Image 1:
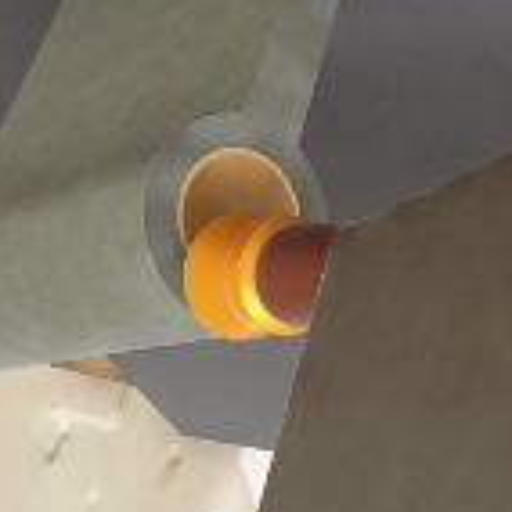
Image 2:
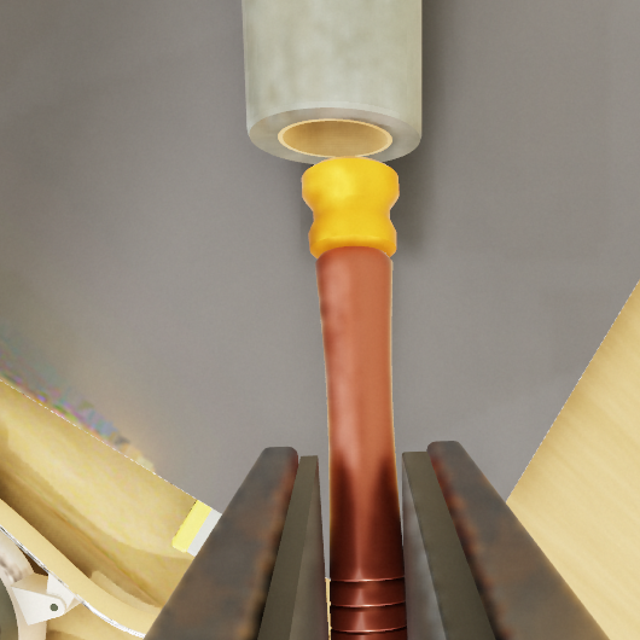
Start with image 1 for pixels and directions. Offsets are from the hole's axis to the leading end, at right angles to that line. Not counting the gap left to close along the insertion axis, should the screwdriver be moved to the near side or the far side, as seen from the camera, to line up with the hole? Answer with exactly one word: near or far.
far
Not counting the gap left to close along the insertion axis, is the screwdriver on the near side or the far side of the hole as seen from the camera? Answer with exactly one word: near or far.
near
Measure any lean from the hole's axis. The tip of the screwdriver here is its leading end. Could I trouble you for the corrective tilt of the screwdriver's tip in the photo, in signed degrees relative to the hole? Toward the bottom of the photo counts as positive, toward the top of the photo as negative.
+5.1°
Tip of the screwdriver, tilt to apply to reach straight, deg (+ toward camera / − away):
6.1°
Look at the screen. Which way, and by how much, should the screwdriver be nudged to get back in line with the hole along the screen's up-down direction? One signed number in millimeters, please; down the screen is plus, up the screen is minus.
-5.2 mm
